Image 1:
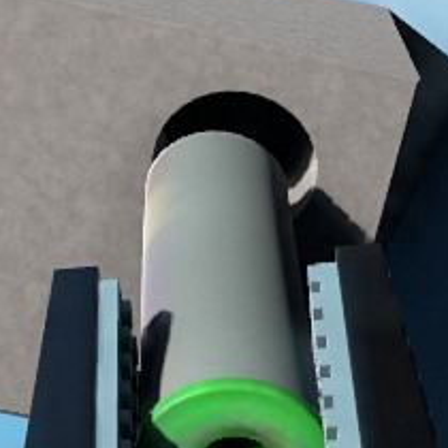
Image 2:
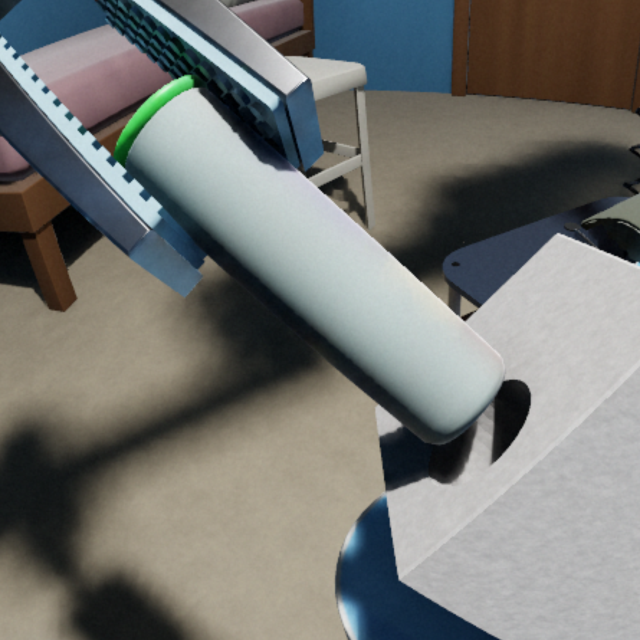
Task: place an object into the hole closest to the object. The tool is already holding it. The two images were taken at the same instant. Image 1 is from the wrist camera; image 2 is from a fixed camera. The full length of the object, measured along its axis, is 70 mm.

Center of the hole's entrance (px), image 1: (234, 167)
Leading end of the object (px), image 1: (216, 187)
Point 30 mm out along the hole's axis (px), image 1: (236, 234)
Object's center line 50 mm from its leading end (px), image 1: (224, 376)
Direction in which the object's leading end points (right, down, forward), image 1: [-0.02, -0.51, 0.86]
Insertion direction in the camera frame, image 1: [0.00, -0.38, 0.92]
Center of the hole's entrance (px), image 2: (477, 431)
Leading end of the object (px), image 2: (469, 404)
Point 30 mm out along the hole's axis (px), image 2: (344, 310)
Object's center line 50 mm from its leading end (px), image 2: (240, 198)
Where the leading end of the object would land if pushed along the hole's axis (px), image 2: (483, 417)
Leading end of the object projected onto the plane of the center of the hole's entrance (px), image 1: (216, 179)

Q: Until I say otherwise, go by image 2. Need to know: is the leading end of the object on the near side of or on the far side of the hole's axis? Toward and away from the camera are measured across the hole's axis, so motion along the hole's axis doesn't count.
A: Far side

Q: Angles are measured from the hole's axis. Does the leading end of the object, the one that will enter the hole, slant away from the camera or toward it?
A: toward

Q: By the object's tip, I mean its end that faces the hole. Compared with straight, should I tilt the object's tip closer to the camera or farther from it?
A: Farther from the camera.

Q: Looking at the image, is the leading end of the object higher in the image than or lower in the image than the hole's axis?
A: Higher
